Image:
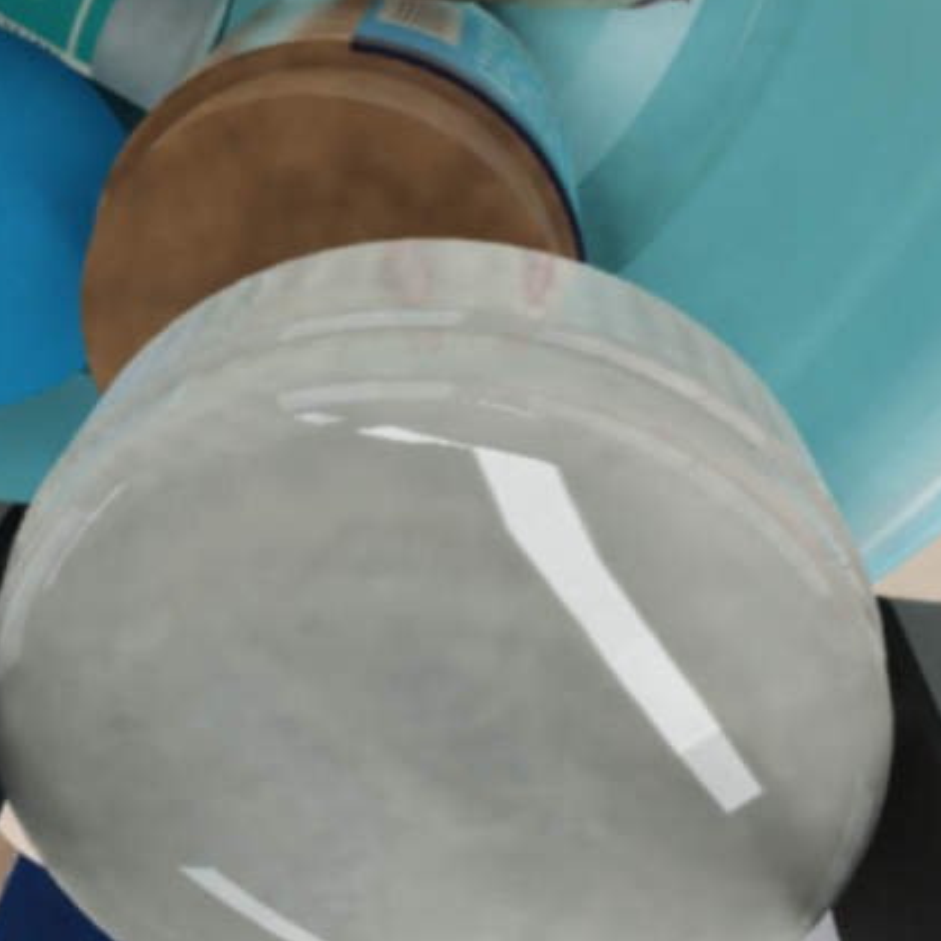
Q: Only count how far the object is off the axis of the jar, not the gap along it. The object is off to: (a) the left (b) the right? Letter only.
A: b

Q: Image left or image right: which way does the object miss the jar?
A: Image right

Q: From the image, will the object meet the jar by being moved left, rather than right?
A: Yes

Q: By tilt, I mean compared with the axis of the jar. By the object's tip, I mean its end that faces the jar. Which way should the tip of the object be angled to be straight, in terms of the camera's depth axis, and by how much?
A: Toward the camera, 3°
